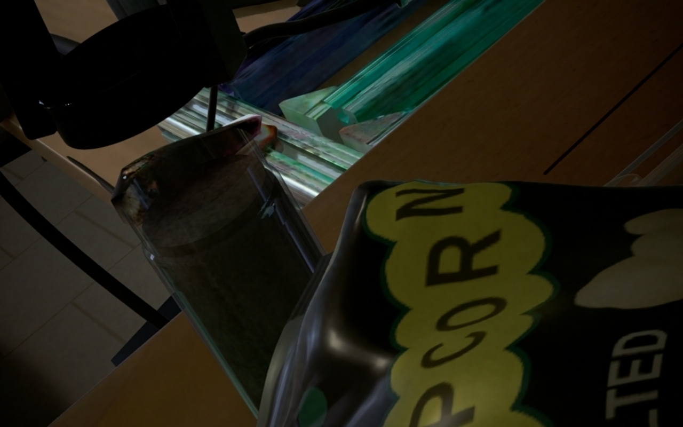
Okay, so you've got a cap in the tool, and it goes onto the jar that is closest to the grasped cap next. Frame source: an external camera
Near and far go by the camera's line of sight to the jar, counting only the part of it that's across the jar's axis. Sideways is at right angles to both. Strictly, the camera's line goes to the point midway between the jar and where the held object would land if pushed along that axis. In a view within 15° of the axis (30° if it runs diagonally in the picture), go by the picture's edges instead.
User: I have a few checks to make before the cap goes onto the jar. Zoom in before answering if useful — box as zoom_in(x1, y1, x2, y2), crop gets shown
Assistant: zoom_in(0, 0, 340, 340)
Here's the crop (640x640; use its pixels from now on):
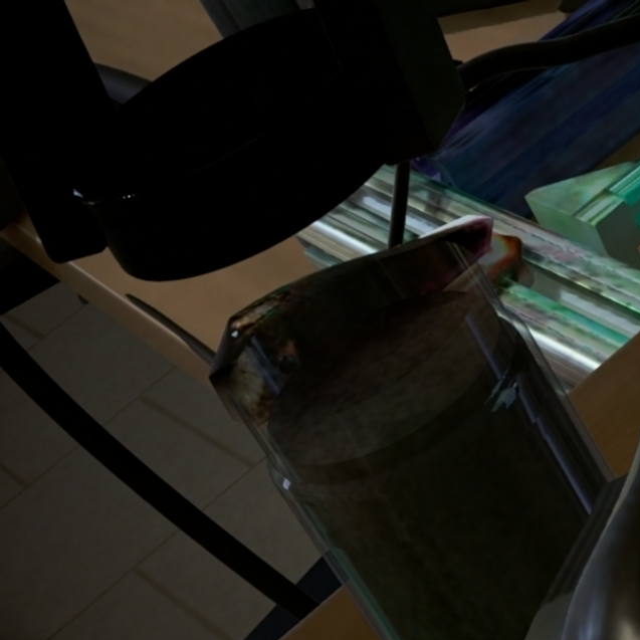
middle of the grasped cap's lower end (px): (266,179)
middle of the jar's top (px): (382,374)
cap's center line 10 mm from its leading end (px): (227,117)
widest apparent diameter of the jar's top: 262 px
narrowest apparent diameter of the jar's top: 125 px
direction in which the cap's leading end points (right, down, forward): [0.42, 0.76, 0.50]
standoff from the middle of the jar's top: 33.3 mm
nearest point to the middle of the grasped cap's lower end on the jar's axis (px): (263,186)
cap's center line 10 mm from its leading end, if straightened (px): (228,118)
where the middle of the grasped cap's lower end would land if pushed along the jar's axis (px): (383,366)

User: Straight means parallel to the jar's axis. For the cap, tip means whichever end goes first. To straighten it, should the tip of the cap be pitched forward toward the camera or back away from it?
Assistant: The tip should be pitched back away from the camera.

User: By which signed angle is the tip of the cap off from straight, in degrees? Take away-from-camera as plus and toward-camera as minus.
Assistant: -2.3°

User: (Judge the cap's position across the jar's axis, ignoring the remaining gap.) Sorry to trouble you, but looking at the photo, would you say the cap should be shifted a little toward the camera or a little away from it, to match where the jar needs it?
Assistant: toward

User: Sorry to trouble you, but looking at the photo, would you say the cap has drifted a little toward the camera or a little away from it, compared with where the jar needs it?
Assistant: away

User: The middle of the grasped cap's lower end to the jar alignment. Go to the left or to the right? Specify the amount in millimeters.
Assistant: 0.8 mm left

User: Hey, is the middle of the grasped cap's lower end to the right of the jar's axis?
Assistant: yes
